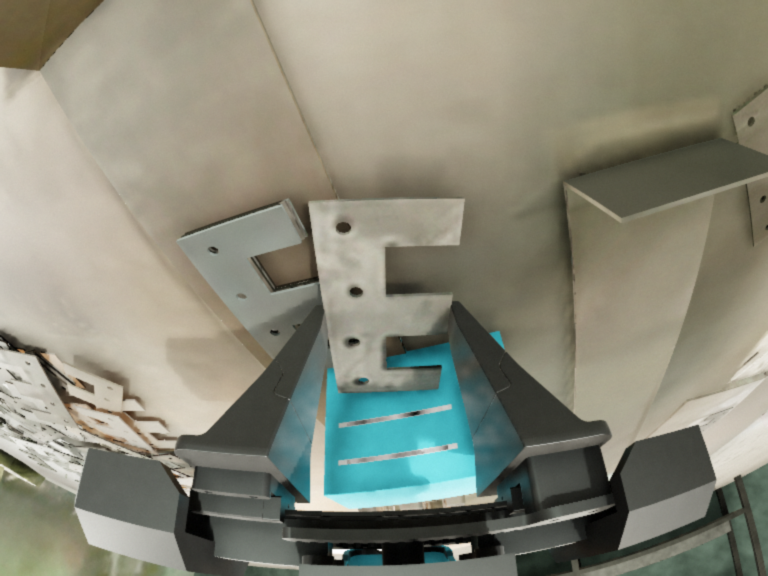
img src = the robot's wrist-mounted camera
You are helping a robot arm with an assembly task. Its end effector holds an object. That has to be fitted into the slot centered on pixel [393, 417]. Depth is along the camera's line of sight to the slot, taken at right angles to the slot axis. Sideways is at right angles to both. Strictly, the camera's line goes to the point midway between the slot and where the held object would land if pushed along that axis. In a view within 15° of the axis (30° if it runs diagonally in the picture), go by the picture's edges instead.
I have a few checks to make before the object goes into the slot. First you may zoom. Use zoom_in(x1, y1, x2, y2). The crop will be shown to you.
zoom_in(160, 160, 510, 510)
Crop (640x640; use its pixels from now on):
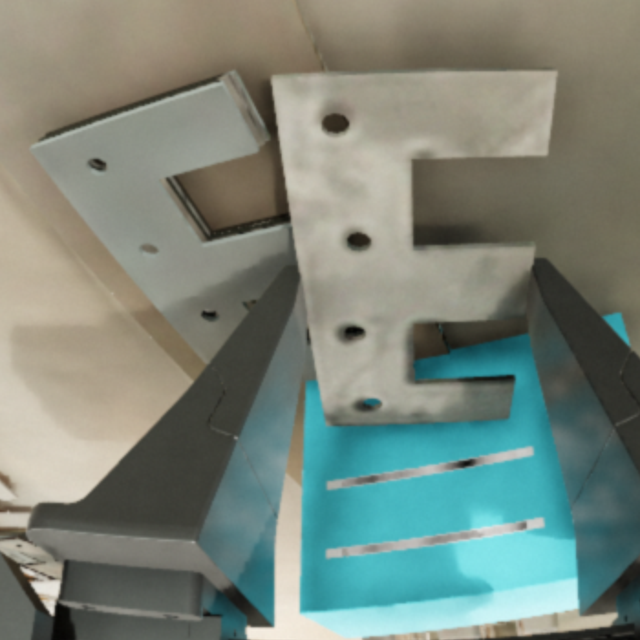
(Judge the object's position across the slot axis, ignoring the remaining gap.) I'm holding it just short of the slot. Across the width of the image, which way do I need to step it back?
To the left.
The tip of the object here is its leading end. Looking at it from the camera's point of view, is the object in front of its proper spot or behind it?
behind
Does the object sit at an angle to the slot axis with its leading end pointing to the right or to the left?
Left
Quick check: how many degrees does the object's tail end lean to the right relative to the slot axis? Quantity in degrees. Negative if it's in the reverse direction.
17
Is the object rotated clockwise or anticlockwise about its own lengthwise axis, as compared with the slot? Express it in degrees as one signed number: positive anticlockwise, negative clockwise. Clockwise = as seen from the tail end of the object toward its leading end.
0
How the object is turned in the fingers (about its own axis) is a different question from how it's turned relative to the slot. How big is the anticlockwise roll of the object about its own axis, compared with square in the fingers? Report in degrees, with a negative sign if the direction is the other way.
1
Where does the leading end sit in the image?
[417, 421]
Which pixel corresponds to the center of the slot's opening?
[427, 470]
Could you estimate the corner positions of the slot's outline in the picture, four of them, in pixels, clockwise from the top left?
[341, 480], [516, 450], [517, 457], [341, 487]
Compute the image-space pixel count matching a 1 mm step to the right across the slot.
3.7
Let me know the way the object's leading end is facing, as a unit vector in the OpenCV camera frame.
[0.01, 0.76, 0.65]
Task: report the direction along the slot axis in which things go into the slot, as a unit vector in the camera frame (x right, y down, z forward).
[0.28, 0.65, 0.70]
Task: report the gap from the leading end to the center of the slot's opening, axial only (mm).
11.2 mm
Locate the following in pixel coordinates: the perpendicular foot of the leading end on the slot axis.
[415, 453]
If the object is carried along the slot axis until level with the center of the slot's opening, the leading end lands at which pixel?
[428, 439]
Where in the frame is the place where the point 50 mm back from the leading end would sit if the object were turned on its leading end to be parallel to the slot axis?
[353, 314]
